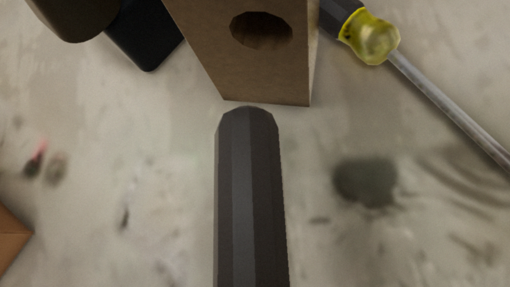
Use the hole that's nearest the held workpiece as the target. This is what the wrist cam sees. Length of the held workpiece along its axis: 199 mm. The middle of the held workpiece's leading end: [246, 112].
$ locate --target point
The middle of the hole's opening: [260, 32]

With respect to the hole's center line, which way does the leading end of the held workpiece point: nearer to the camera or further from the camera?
further
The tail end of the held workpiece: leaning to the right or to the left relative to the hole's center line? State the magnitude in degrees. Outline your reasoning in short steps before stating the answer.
Leading end at [246, 112]
50 mm back along its center line: [253, 254]
If it were straight, that would be at [220, 252]
The difference has a component of 32.5 px to the right
At about 3.1 px/mm, that's 32.5 / 3.1 = 10.5 mm
Its tail end leans asin(10.5 / 50) = 12° that way, so its leading end points to the left
Answer: right, 12 degrees
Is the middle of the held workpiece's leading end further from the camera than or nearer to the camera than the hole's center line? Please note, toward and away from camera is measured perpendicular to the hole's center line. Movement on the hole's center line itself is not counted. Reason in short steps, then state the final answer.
Leading end at [246, 112], hole at [260, 32]
Gap along the axis ≈ 32.0 mm
Pushed straight in, it lands at [259, 39]
Its miss has a component of 6.7 px further from the camera
Scale that way ≈ 1.48 px/mm
Offset = 6.7 / 1.48 = 4.5 mm
Answer: further
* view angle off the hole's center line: 55 degrees
